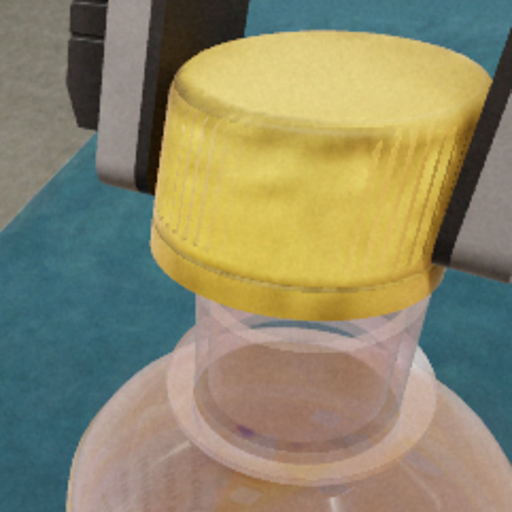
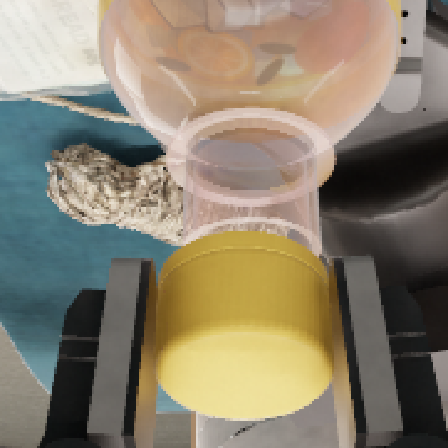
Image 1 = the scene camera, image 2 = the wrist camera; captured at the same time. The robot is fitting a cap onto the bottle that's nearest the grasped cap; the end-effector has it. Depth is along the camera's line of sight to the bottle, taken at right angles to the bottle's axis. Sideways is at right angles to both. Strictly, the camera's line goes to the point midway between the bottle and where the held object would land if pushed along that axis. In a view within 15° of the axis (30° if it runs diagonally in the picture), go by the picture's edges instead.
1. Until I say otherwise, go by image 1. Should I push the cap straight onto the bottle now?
No. Tilt the cap's rear end 3.8° left and 13.5° to the near side, pivoting on its leading end. Shift the cap 0.0024 m right and 0.0019 m to the far side. Then push it straight on.
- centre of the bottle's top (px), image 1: (308, 274)
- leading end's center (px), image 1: (289, 247)
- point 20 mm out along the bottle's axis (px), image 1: (329, 134)
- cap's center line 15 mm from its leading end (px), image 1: (316, 121)
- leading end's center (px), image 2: (243, 287)
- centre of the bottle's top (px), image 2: (251, 251)
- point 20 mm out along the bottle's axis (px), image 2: (254, 352)
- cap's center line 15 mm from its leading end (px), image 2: (244, 353)
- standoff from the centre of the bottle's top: 0.0060 m
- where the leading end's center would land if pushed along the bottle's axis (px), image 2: (243, 258)
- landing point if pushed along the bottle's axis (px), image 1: (285, 284)
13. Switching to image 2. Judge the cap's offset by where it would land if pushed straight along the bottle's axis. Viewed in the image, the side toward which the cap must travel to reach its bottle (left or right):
Right
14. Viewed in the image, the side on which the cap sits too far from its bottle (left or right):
Left
